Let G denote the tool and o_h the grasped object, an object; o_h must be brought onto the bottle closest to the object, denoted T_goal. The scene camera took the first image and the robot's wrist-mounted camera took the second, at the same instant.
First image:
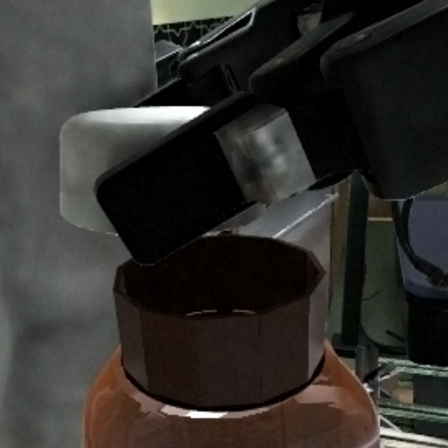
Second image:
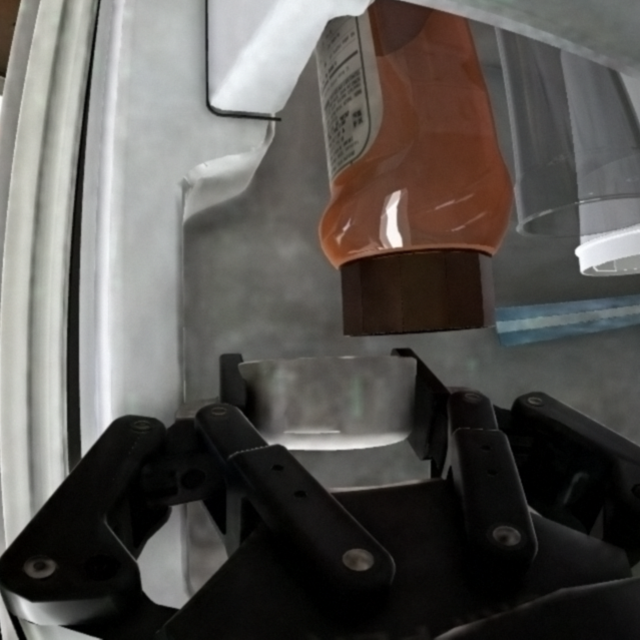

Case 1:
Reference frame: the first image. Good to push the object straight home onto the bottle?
No. Tilt the object's back end 5 degrees to the left and 3 degrees nearer to the camera, pivoting on its leading end. Move the object 12 mm to the right and 26 mm nearer to the camera. Then slide it straight on.
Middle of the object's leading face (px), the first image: [162, 207]
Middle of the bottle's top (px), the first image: [215, 269]
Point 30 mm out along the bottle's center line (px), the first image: [207, 136]
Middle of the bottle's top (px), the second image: [418, 332]
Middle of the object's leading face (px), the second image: [327, 363]
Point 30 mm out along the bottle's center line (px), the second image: [420, 430]
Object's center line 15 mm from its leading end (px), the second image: [327, 412]
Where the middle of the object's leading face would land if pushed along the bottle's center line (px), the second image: [326, 337]
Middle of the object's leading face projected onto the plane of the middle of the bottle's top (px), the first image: [164, 234]
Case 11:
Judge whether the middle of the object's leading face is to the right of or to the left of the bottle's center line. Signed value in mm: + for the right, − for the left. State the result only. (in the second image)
-28
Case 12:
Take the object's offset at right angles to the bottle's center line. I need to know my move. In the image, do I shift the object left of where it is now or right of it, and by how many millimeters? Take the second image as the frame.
Right of it, 28 mm
